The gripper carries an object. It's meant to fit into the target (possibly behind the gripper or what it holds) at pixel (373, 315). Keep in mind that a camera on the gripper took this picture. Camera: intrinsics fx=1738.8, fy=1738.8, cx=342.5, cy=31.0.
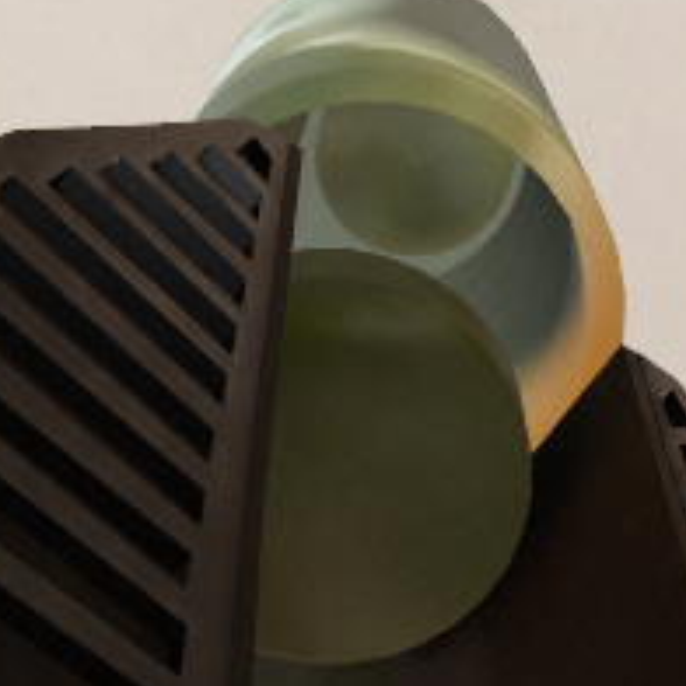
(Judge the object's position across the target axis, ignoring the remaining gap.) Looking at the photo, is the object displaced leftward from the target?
Yes
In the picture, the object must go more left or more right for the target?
More right
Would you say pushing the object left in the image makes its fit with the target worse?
Yes
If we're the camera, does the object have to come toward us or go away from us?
toward us
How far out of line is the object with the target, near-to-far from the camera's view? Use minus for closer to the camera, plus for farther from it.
+3.1 mm
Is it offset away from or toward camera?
Away
